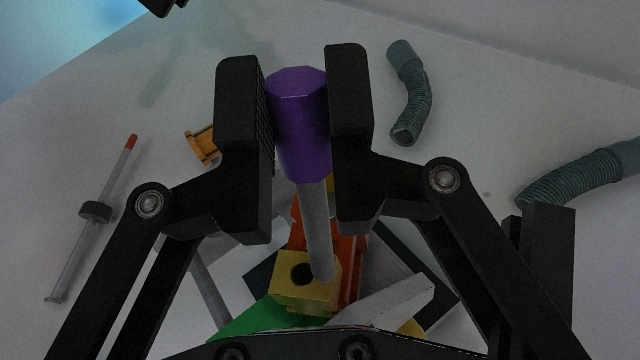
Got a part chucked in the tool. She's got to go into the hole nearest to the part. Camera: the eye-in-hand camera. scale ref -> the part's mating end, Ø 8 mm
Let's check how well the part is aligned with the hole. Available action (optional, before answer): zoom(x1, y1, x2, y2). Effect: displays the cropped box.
zoom(260, 200, 390, 330)
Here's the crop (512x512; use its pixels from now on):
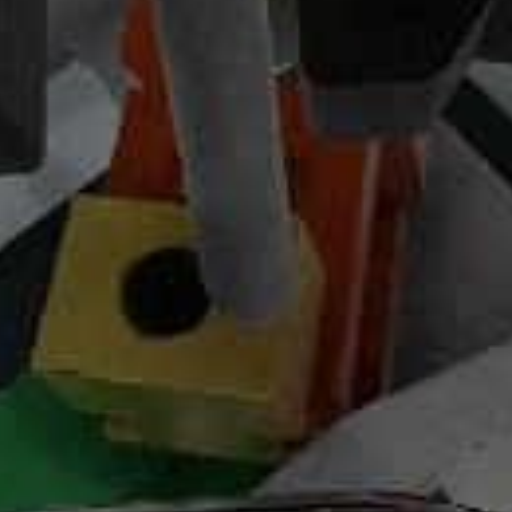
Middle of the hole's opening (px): x=166, y=291
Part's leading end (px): x=253, y=303
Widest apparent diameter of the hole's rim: 94 px
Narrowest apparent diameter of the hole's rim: 83 px
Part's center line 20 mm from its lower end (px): x=233, y=169
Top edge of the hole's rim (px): x=167, y=247
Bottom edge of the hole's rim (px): x=165, y=336
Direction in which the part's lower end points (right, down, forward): [0.09, 0.72, 0.68]
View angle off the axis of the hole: 25°
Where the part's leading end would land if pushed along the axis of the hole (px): x=267, y=328
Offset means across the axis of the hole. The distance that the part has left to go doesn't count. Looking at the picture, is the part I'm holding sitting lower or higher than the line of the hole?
lower
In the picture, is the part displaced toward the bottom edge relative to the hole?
Yes
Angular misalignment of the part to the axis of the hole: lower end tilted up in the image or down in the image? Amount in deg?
11° down
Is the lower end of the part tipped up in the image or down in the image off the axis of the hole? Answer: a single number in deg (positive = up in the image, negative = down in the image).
-11
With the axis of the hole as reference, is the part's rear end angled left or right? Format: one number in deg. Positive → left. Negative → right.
-7
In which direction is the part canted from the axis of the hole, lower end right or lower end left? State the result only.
Left
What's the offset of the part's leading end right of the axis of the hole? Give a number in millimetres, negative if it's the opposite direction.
10
